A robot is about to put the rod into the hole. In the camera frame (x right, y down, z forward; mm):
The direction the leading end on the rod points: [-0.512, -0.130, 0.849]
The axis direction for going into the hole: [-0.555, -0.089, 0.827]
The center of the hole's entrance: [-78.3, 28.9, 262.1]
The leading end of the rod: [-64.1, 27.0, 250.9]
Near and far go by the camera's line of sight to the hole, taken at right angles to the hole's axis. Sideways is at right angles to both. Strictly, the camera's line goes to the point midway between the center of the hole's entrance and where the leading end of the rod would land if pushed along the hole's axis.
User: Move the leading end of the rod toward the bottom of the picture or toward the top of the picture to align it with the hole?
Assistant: Down

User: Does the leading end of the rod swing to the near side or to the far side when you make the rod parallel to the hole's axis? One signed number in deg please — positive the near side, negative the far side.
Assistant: 1

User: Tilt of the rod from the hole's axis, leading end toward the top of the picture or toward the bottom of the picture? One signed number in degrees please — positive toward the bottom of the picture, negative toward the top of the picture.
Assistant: -3

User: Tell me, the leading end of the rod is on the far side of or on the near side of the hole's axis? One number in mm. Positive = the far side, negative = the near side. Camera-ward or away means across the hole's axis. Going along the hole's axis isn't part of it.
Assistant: 3
